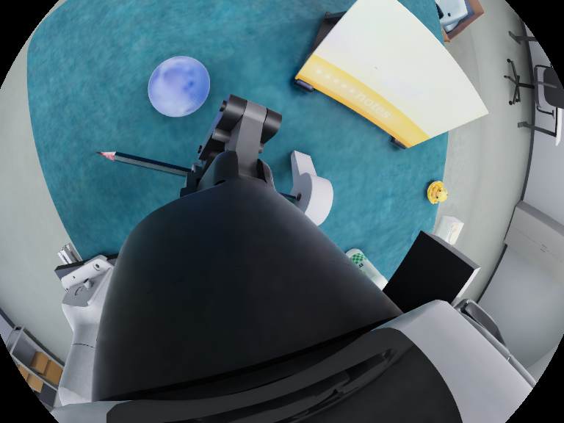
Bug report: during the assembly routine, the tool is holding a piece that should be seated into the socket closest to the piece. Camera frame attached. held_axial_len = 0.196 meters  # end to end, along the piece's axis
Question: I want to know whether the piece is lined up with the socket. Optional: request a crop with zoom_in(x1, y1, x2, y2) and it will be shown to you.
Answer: zoom_in(250, 160, 350, 260)
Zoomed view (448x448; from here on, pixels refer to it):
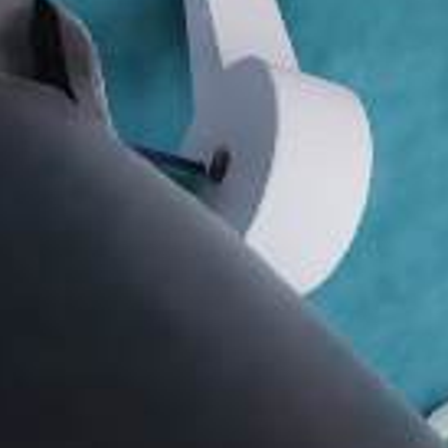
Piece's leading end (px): (198, 180)
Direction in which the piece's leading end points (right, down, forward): [0.84, 0.19, 0.50]
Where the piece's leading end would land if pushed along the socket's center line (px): (210, 183)
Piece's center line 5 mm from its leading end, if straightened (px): (179, 175)
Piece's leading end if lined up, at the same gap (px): (208, 161)
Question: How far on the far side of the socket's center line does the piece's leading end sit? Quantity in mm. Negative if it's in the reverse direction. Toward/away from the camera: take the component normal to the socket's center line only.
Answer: 3
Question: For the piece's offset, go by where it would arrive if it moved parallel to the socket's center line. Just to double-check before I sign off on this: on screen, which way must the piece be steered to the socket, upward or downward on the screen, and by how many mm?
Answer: Upward, 5 mm
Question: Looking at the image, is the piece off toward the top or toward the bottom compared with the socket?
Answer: It's off toward the bottom of the image.
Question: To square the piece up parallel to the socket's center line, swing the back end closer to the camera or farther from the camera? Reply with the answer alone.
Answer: Farther
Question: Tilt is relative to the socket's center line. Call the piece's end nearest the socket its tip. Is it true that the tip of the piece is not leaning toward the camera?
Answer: Yes
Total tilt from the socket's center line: 9°
